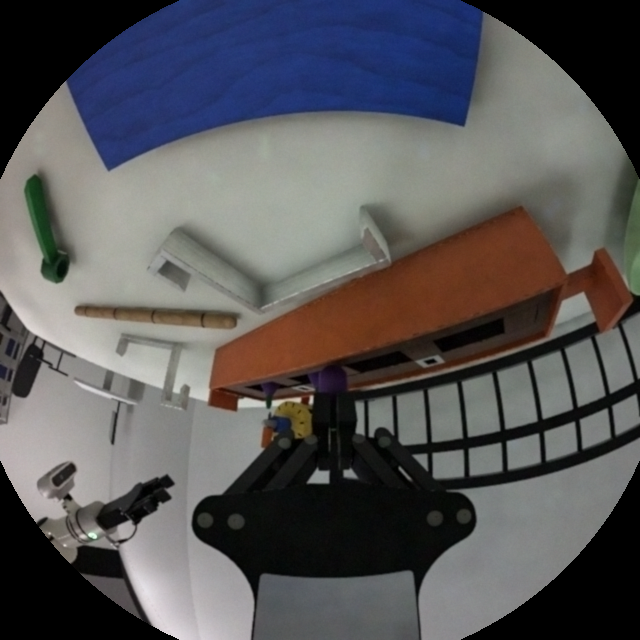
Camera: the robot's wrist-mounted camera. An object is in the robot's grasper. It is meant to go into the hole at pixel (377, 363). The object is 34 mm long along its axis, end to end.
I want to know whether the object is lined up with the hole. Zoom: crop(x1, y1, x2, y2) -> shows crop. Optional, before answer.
crop(210, 200, 500, 490)
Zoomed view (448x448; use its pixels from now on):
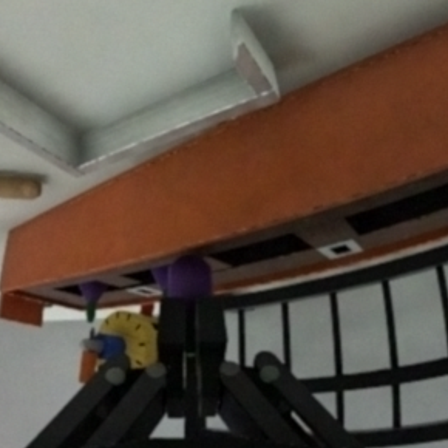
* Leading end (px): (189, 261)
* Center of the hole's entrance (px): (258, 253)
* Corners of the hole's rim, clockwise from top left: (200, 256), (291, 232), (316, 248), (232, 268)
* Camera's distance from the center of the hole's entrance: 13.8 cm
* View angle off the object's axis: 61°
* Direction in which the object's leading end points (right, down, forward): [0.02, -0.76, 0.65]
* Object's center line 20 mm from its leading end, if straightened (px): (189, 317)

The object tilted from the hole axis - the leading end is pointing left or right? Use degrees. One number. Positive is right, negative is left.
-2

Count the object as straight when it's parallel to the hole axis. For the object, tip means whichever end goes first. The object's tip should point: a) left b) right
b

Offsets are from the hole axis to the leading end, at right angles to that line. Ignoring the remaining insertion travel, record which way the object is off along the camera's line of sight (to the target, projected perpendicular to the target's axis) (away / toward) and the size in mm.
Toward, 4 mm

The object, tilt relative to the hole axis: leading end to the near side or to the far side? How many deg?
Far side, 12°

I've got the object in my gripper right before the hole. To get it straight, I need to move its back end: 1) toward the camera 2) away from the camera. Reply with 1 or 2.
2
